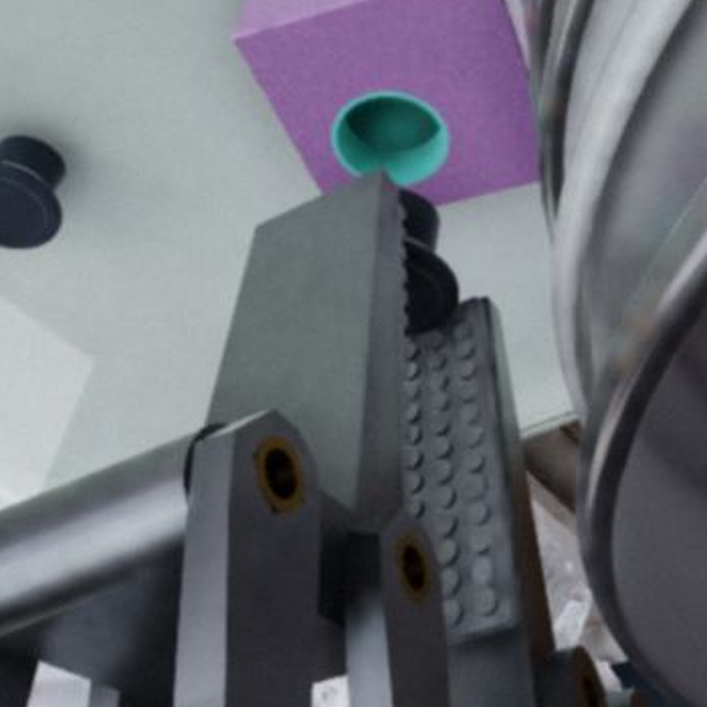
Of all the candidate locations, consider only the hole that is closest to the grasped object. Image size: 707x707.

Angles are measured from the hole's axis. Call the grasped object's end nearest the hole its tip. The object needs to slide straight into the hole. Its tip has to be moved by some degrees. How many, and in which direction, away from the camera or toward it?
6 degrees, away from the camera.
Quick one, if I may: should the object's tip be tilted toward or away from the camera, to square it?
Away
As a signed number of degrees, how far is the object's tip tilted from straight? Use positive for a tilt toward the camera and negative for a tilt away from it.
+6°
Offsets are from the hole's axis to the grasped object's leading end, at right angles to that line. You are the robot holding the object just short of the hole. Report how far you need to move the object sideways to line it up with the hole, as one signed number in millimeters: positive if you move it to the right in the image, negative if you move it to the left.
-2.2 mm
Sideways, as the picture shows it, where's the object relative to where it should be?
Too far right
